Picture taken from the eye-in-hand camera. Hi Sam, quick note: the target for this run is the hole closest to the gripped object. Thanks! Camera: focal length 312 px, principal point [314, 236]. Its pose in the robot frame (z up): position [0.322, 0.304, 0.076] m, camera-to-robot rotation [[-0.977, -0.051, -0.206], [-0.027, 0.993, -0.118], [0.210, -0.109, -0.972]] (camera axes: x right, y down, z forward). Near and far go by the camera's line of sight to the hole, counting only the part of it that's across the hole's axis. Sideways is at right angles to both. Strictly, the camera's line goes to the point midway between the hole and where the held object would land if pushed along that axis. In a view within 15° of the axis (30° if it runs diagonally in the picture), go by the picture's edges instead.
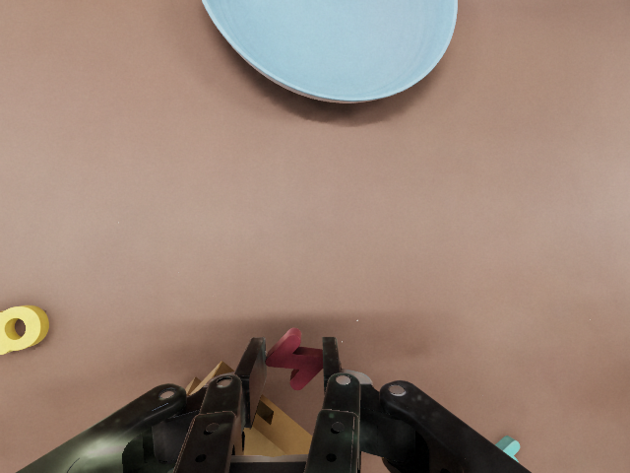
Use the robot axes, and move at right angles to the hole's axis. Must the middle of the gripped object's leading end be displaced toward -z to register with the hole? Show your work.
Move to the right ≈ 0.2 mm, along [-0.66, 0.69, 0.29]
Move further from the camera ≈ -9.5 mm, along [-0.45, -0.06, -0.89]
z: 0.2 × 0.29 + -9.5 × -0.89 = 8.5 mm
Answer: No

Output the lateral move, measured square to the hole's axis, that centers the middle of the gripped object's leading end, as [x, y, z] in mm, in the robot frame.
[4.2, 0.7, 8.5]

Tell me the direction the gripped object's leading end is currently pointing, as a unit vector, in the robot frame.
[0.59, 0.73, -0.33]

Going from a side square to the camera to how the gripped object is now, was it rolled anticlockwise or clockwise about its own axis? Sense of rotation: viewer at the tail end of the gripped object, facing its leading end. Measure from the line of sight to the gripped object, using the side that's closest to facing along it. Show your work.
Across its leading end, its midline runs from [264, 359] to [297, 387]
Square to the camera, that would run from [266, 356] to [296, 391]
So it's rolled about 18° anticlockwise
Answer: Anticlockwise

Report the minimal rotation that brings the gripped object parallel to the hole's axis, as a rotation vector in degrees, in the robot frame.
[-1, 1, 0]

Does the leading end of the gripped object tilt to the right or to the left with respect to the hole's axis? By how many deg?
1° right

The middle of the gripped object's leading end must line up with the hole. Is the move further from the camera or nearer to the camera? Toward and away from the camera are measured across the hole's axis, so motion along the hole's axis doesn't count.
Nearer

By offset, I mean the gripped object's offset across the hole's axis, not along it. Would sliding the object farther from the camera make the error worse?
Yes
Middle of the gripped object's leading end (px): [281, 373]
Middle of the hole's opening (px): [253, 402]
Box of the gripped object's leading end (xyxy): [263, 355, 298, 392]
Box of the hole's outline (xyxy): [231, 380, 273, 425]
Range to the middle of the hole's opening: 17.5 cm
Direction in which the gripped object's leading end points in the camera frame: [-0.67, 0.73, 0.12]
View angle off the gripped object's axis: 62°
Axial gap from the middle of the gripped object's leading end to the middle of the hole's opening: 15.6 mm
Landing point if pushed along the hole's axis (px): [261, 393]
